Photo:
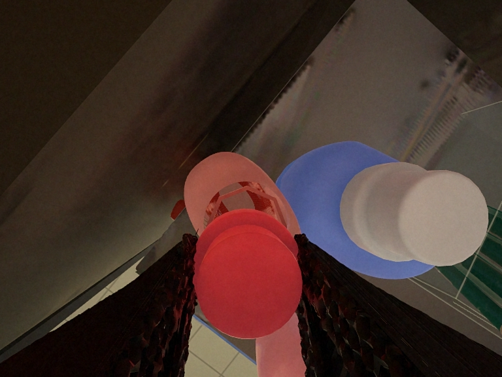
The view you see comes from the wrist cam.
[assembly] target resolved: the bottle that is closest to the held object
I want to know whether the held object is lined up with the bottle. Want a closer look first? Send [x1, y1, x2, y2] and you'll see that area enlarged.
[110, 130, 350, 370]
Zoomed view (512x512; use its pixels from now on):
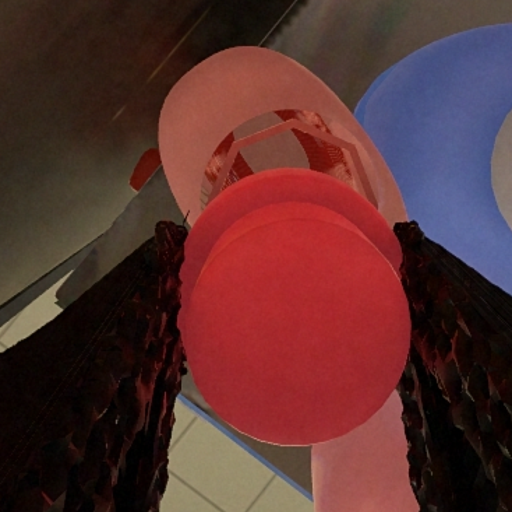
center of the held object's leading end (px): (289,275)
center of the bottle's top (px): (292,205)
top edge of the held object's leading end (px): (289,167)
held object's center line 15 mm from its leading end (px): (294,303)
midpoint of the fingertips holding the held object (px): (290,258)
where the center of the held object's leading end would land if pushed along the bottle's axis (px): (287,267)

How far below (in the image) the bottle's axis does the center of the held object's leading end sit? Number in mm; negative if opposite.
11.1

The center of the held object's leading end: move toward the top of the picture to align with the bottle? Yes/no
yes
